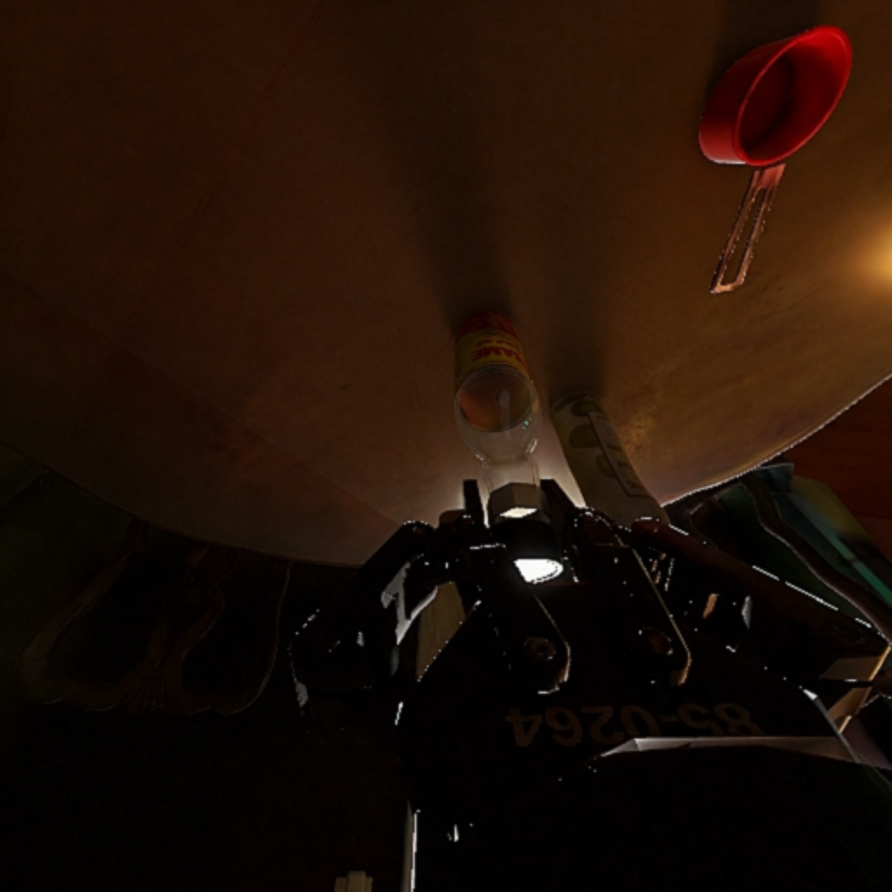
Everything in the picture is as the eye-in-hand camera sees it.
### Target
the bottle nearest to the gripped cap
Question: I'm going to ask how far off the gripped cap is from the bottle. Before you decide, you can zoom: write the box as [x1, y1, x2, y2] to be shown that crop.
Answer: [410, 460, 590, 640]
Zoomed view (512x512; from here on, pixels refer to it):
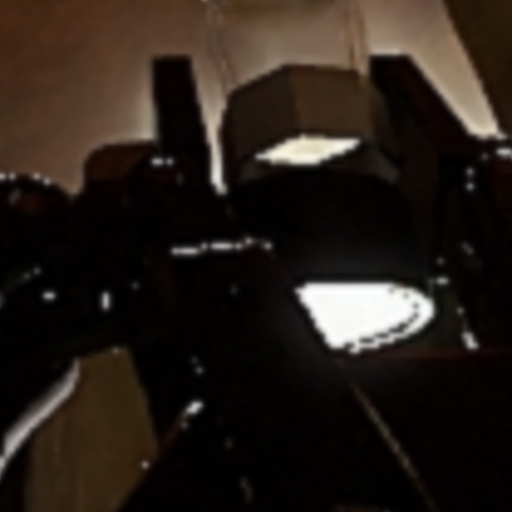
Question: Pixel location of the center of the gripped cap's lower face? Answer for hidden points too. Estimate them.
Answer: [297, 215]
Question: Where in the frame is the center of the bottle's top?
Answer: [314, 185]
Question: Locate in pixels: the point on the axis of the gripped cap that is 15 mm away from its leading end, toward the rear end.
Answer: [313, 310]
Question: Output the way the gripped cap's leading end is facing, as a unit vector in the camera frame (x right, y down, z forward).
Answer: [-0.03, -0.78, 0.63]
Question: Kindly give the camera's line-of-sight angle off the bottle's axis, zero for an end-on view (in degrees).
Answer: 57 deg
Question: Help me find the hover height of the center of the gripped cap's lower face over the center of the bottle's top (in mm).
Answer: 4.8 mm
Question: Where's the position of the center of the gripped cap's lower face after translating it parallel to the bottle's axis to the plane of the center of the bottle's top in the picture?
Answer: [293, 189]
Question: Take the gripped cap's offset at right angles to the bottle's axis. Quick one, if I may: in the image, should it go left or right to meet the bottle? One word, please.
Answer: right
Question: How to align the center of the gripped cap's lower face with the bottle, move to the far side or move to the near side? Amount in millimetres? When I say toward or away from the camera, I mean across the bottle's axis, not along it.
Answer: Near side, 0.4 mm
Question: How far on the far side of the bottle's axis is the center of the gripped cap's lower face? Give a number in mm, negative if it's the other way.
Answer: 0.4
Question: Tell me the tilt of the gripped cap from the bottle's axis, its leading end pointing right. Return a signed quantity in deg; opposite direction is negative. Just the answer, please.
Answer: 0
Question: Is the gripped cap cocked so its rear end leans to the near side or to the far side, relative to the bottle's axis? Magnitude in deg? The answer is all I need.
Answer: Far side, 9 deg
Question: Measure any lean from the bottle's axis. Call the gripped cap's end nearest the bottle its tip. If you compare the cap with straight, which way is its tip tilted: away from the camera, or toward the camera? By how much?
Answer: Toward the camera, 9 degrees
